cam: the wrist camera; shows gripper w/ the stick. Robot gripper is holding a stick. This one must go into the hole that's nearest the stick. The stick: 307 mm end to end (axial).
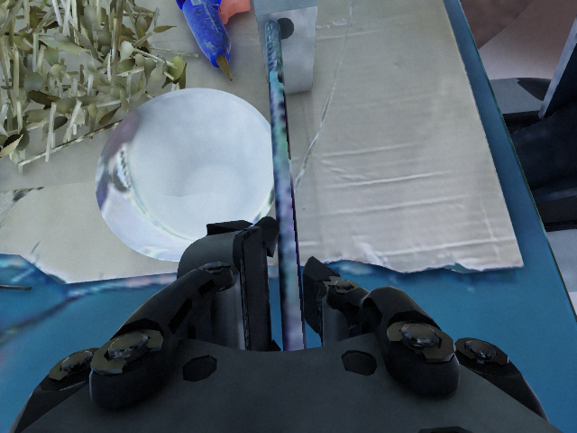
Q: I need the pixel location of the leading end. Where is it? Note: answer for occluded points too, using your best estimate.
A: [272, 27]
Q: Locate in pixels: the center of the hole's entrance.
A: [283, 28]
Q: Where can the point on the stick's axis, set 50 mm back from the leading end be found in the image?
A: [276, 86]
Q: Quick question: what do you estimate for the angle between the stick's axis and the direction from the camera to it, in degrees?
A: 36°
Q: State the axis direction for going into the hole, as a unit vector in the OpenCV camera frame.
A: [-0.14, -0.96, 0.24]
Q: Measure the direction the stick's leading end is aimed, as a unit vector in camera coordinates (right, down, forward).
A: [-0.07, -0.96, 0.28]
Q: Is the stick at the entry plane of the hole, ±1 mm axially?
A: yes
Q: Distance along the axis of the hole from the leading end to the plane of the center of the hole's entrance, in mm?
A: 0.7 mm
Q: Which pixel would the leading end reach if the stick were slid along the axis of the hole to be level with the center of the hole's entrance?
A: [272, 26]
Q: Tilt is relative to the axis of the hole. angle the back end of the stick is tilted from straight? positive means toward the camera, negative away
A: +3°
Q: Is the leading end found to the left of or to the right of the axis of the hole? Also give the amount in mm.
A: left, 7.2 mm
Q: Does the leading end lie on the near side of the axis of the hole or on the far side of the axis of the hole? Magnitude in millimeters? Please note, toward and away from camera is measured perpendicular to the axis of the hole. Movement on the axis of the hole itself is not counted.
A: near side, 3.1 mm
